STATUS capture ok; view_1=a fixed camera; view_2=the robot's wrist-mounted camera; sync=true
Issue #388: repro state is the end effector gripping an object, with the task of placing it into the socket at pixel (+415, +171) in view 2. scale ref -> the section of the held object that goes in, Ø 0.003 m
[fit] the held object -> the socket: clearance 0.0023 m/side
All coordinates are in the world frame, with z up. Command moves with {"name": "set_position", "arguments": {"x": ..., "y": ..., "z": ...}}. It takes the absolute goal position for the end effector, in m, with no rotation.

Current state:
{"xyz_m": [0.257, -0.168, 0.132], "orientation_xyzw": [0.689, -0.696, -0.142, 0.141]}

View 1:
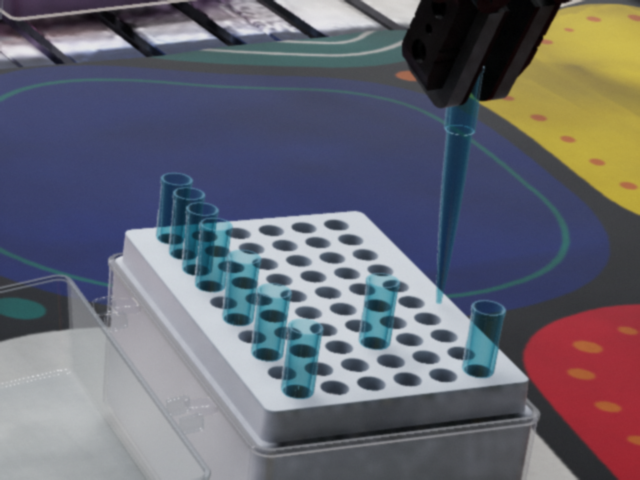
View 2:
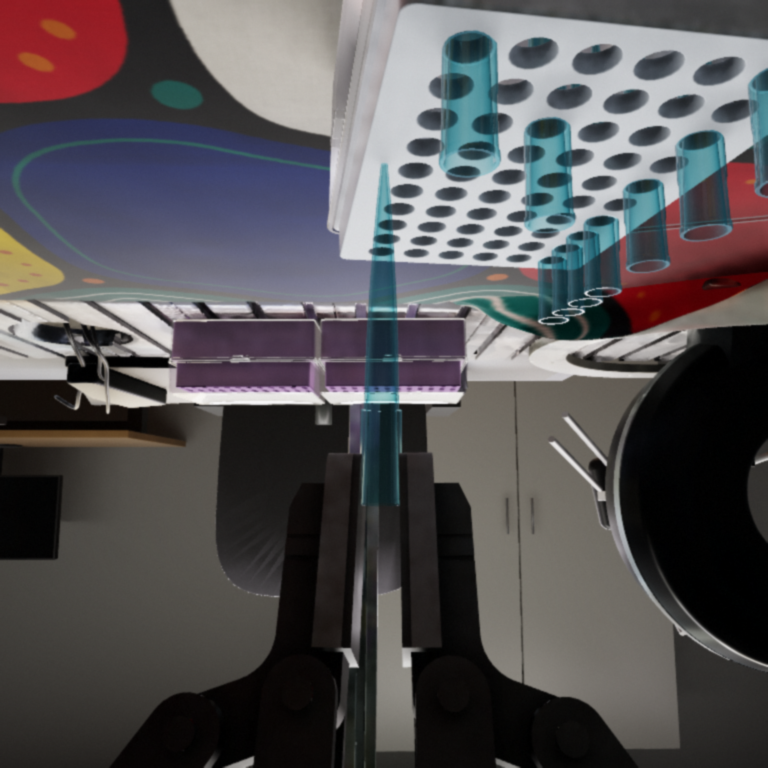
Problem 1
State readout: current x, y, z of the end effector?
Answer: [0.257, -0.168, 0.132]
